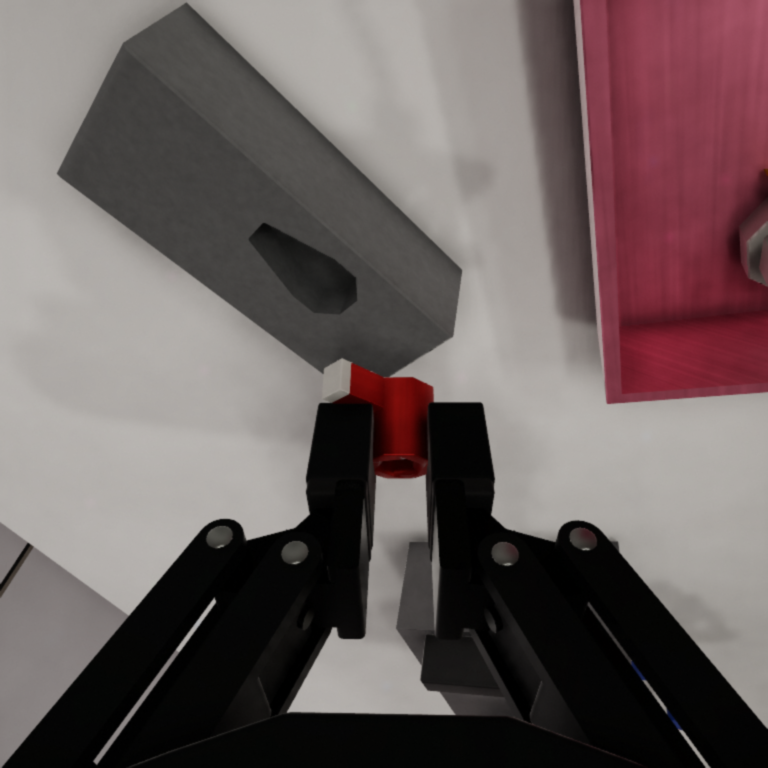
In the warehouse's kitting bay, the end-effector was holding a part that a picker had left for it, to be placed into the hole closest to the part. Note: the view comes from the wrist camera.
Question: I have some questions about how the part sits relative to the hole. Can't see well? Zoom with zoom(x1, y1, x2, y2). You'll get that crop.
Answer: zoom(230, 150, 640, 560)
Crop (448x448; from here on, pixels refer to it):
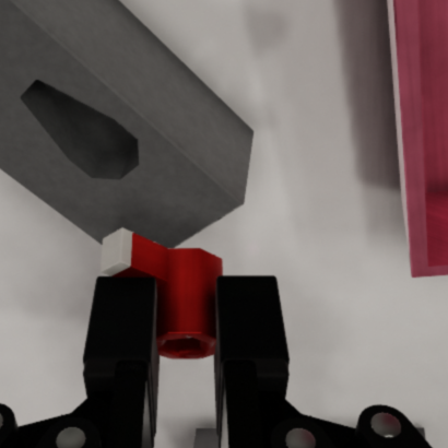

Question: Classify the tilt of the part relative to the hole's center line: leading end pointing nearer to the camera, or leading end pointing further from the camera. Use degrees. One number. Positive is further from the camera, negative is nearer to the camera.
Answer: -13

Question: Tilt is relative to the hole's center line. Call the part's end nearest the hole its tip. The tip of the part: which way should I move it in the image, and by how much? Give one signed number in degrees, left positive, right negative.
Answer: -13°

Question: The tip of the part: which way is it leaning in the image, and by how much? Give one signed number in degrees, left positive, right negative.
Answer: 13°

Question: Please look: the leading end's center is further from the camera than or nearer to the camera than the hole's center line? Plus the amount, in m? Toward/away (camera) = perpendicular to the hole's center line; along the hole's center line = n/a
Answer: further, 0.0023 m

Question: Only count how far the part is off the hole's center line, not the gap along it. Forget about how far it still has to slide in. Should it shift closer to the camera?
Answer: Yes
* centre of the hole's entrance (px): [80, 132]
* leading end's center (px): [164, 255]
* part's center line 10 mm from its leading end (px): [163, 312]
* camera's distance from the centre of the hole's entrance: 11.4 cm
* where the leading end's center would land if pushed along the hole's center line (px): [182, 180]
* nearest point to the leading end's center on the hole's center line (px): [47, 203]
